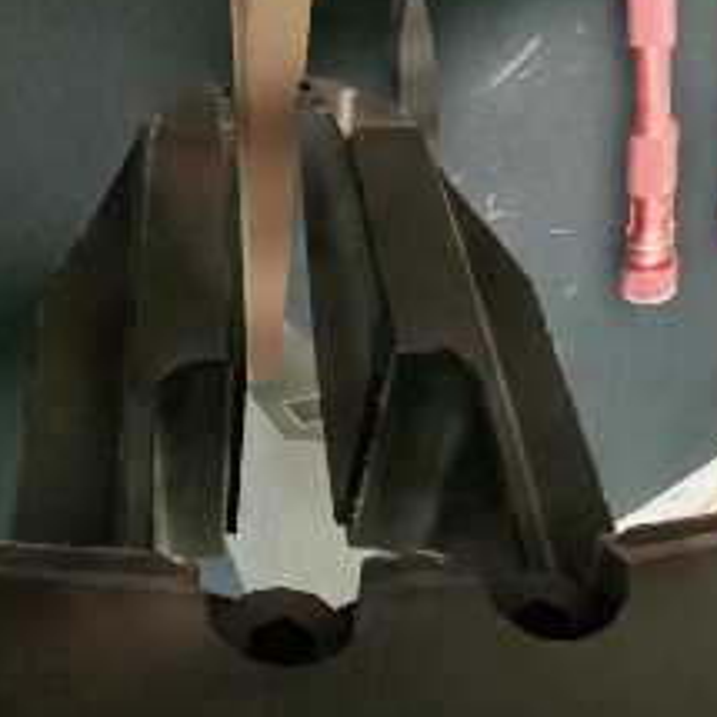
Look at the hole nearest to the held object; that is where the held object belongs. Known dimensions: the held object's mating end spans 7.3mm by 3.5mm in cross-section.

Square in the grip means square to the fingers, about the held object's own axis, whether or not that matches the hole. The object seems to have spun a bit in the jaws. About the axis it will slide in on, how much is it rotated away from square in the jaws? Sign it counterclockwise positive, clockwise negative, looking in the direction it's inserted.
27.6°
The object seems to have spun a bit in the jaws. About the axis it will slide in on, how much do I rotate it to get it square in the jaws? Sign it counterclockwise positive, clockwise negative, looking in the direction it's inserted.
-27.6°
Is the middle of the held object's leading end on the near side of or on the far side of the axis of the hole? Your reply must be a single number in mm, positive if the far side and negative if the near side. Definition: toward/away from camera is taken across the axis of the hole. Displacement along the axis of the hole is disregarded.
4.1
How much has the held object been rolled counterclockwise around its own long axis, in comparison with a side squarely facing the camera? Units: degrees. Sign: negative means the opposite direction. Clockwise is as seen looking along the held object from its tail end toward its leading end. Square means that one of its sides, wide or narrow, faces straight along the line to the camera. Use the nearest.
31.9
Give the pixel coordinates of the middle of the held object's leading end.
x=260, y=377
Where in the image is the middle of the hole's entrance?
x=324, y=406
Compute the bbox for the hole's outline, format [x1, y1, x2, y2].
[285, 389, 362, 424]
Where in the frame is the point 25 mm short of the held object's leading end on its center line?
x=265, y=213
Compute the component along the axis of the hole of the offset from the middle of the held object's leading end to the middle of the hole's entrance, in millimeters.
1.7
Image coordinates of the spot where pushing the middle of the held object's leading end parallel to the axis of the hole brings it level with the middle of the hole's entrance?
x=259, y=387
